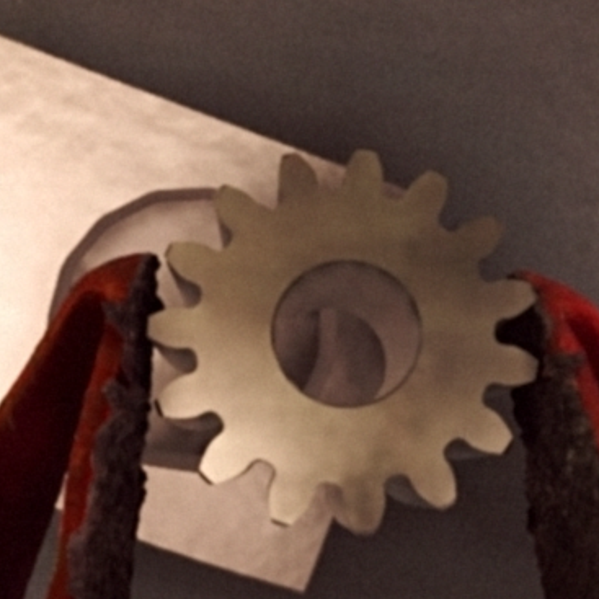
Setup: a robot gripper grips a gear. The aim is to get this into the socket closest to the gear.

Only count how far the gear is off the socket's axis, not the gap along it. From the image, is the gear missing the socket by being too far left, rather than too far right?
No
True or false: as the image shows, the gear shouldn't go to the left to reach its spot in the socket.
False
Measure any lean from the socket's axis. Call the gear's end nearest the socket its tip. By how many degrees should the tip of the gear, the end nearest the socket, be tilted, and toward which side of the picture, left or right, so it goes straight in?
5° to the left
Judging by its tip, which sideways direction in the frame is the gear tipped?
Right
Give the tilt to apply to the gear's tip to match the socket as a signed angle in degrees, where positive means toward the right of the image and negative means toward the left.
-5°
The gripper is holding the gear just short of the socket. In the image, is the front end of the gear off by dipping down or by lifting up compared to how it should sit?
down
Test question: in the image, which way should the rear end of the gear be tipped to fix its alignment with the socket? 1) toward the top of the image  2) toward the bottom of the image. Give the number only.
2
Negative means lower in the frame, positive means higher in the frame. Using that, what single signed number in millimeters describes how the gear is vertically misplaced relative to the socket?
-4.2 mm
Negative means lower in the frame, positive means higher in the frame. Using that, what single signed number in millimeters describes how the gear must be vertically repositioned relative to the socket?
+4.2 mm
